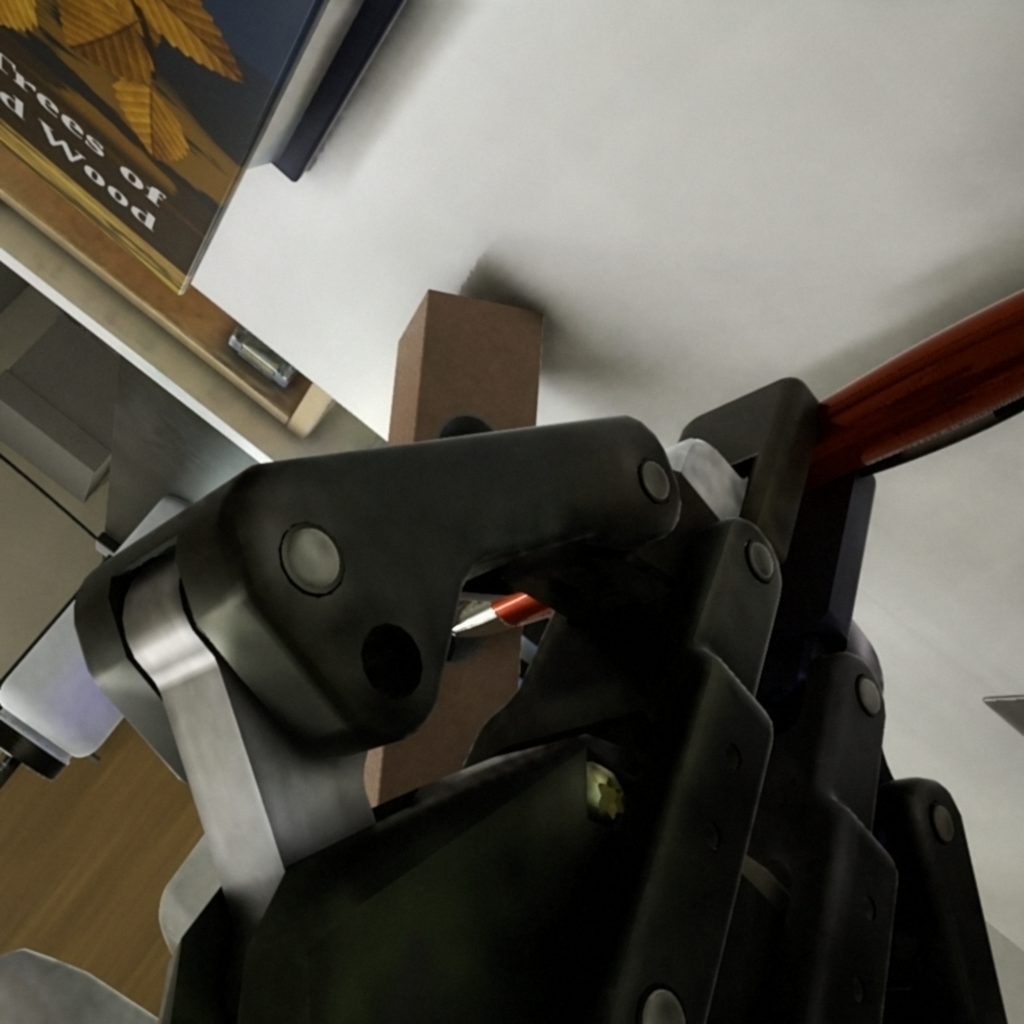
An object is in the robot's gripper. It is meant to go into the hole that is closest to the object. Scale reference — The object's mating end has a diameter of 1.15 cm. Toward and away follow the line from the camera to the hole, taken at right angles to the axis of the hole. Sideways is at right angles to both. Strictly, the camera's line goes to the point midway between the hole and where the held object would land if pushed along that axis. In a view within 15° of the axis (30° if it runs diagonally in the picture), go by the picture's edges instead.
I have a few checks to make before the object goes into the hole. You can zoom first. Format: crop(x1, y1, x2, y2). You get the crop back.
crop(390, 540, 560, 710)
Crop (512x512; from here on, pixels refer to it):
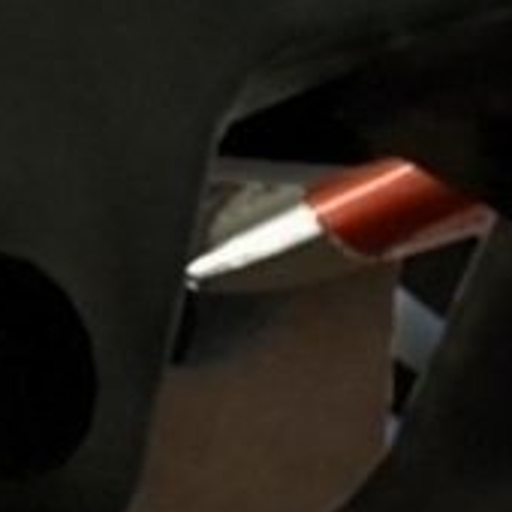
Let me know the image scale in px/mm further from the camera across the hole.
14.6
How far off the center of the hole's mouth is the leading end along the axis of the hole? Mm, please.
3.7 mm
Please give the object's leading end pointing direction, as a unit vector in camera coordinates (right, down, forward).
[-0.68, 0.40, 0.61]
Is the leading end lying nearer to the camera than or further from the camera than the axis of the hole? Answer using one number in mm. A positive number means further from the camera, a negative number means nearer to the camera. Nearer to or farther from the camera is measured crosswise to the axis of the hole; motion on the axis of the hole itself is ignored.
-0.6
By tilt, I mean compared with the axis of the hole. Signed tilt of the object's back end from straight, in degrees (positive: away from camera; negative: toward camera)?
+30°
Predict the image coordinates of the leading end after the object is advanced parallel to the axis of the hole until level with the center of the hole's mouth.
(180, 272)
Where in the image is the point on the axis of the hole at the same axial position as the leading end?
(203, 261)
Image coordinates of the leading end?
(195, 264)
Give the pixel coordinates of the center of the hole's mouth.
(188, 269)
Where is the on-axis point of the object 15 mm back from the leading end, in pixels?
(353, 183)
